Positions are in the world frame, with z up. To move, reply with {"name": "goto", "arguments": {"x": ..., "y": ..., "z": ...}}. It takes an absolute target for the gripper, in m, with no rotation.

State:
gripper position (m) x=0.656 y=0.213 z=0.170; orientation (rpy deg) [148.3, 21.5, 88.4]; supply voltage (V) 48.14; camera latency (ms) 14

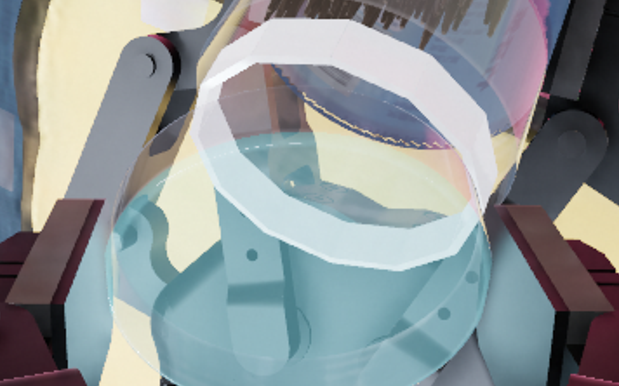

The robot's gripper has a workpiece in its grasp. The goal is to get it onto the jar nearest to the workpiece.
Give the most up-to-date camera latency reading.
14 ms
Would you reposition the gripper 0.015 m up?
{"name": "goto", "arguments": {"x": 0.656, "y": 0.213, "z": 0.185}}
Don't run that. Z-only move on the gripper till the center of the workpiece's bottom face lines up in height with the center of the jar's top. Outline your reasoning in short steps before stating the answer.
Now at x=0.656 y=0.213 z=0.170
Move by x=0.000 y=0.000 z=-0.014
x: 0.656 + 0.000 = 0.656
y: 0.213 + 0.000 = 0.213
z: 0.170 - 0.014 = 0.156
Answer: {"name": "goto", "arguments": {"x": 0.656, "y": 0.213, "z": 0.156}}
